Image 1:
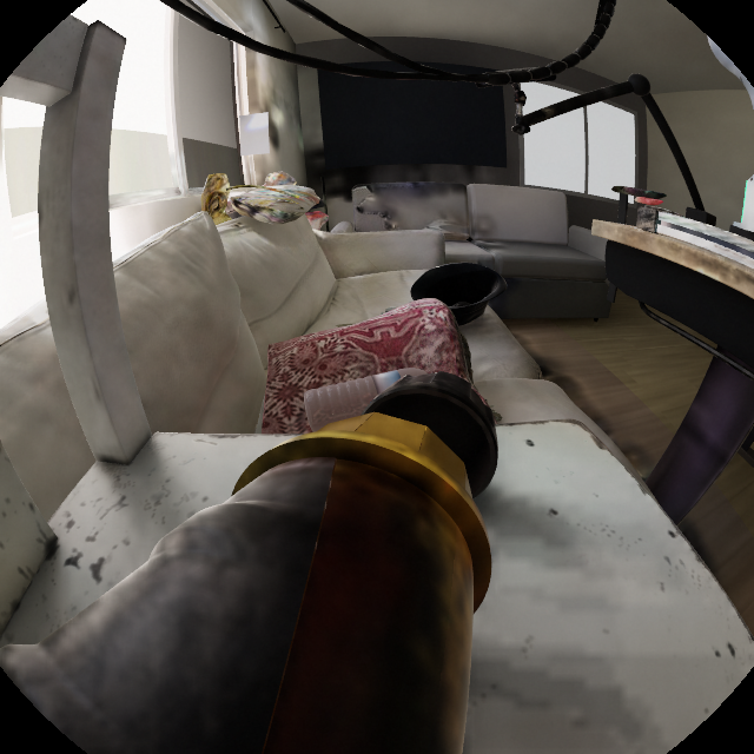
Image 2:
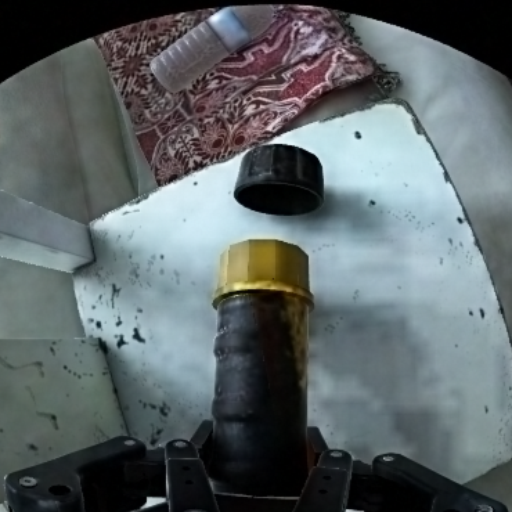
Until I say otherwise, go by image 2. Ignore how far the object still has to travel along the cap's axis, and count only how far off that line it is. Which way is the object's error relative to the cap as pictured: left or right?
Left
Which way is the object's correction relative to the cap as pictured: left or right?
Right
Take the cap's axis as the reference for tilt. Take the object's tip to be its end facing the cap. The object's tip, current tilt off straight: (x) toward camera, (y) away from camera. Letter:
y
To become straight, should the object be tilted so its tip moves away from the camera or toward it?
It should be tilted so its tip moves toward the camera.
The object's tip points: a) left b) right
a
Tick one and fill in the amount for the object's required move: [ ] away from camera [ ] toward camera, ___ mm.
Away from camera, 8.6 mm
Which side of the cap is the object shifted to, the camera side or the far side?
The camera side, 8.6 mm.
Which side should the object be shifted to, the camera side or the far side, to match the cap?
The far side, 8.6 mm.
